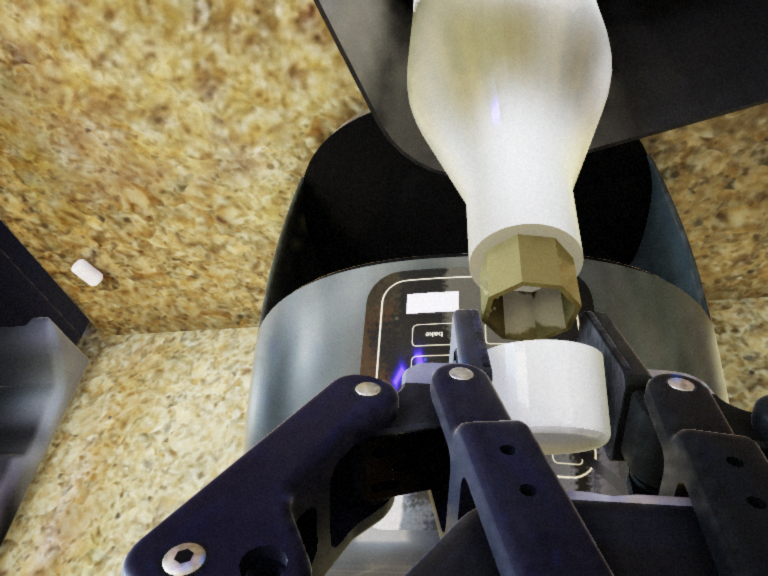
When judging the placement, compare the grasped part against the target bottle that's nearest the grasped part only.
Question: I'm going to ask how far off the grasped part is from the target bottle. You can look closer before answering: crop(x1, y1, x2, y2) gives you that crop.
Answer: crop(420, 240, 670, 490)
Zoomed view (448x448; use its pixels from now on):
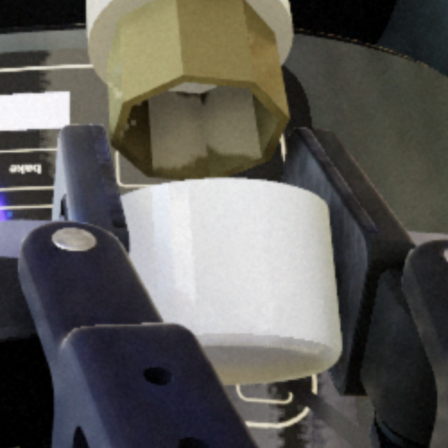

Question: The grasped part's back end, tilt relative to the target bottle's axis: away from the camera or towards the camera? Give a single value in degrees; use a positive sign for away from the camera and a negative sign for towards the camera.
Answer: +15

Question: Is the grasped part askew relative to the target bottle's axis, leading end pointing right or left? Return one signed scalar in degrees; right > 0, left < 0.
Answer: +2

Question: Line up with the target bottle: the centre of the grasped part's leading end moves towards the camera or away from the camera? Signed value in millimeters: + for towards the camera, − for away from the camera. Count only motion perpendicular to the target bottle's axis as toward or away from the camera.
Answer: +2.7

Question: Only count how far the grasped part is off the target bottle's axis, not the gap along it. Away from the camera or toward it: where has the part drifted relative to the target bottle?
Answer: Away from it

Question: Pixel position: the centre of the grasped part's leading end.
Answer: (209, 218)

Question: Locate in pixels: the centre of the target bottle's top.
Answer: (198, 131)

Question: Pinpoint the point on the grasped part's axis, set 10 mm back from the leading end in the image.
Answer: (215, 290)

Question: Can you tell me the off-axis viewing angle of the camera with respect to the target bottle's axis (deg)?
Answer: 51

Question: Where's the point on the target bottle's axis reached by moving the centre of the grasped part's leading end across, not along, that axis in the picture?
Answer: (206, 207)

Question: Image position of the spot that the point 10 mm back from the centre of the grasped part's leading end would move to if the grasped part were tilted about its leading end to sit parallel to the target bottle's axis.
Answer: (216, 282)
